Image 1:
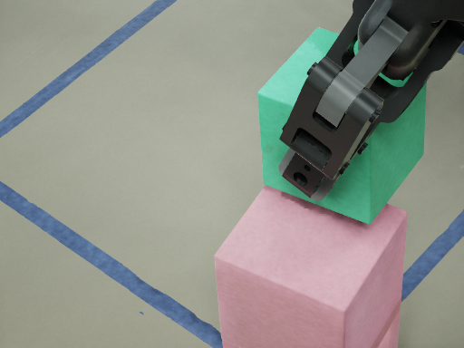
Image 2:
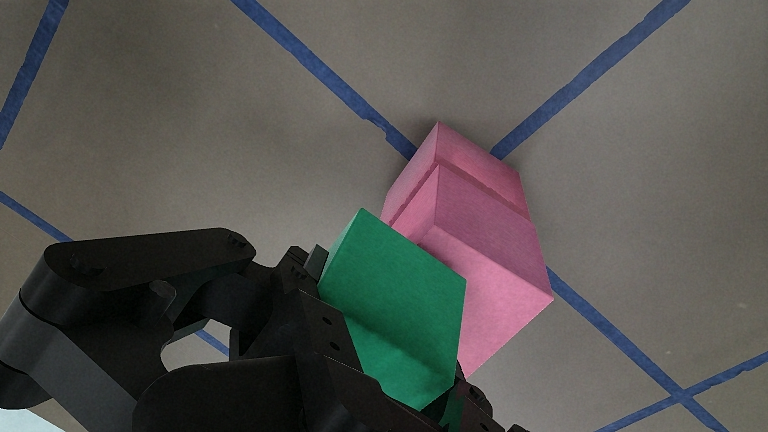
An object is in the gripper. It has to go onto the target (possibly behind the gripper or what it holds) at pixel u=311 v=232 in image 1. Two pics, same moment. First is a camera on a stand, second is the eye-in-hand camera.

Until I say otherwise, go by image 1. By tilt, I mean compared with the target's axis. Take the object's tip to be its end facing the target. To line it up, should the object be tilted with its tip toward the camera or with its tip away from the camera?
Tilt it 5° with its tip away from the camera.
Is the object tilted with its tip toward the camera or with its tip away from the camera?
It's tilted 5° with its tip toward the camera.
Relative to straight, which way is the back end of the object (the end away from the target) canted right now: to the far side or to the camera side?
Far side
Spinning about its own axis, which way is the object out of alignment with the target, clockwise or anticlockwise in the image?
It's out clockwise.
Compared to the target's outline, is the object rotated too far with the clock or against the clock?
with
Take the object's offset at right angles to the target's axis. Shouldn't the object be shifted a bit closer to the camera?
Yes
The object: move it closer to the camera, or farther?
Closer
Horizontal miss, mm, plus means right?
12.8 mm
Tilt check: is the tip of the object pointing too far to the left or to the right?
right
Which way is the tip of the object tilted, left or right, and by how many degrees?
Right, 2 degrees
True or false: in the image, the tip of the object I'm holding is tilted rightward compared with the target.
True
